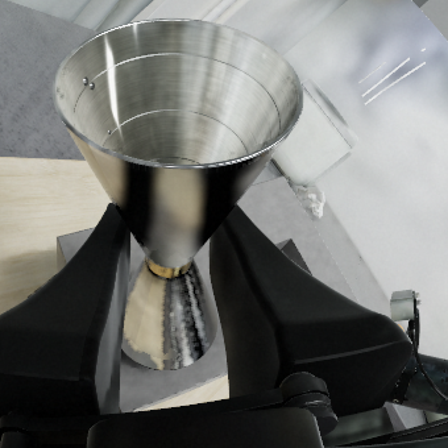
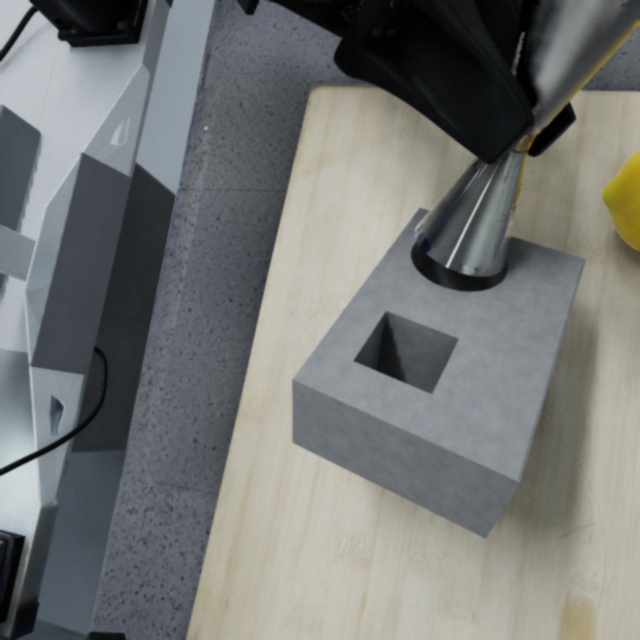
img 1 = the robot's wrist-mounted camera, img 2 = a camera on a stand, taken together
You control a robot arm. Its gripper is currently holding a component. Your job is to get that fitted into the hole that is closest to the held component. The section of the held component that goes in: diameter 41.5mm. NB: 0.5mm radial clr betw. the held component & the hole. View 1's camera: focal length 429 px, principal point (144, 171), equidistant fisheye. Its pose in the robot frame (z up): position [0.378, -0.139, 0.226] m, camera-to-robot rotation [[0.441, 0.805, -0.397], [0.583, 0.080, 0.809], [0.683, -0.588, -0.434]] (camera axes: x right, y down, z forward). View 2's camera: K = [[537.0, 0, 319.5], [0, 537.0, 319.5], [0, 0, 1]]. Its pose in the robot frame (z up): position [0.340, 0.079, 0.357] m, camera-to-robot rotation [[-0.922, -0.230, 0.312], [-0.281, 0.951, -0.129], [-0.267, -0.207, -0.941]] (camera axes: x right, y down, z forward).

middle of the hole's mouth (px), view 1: (163, 320)
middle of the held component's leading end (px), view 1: (165, 320)
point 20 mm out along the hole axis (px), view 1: (174, 304)
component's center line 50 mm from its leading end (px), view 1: (169, 255)
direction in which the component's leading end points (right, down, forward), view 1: [0.02, 0.67, 0.74]
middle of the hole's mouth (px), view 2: (459, 259)
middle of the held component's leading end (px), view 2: (459, 246)
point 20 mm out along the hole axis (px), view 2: (469, 221)
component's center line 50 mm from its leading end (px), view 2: (513, 139)
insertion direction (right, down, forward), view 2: [-0.03, 0.71, 0.71]
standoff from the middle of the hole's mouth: 5.8 mm
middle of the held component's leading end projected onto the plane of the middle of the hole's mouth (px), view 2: (456, 256)
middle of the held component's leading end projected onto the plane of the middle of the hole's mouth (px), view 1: (162, 324)

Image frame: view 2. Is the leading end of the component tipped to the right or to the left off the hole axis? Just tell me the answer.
left

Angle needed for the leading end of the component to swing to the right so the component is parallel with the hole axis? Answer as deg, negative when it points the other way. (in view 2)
10

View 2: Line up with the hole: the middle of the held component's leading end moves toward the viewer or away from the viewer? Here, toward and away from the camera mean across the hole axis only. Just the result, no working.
toward

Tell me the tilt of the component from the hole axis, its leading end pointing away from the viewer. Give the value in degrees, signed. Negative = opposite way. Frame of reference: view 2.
-6

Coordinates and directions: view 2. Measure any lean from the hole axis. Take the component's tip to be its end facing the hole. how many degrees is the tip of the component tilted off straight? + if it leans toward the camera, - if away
+6°

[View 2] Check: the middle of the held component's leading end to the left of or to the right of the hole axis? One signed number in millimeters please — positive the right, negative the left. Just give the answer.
-1.3

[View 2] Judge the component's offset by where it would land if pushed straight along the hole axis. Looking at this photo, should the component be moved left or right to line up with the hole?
It should be moved right.
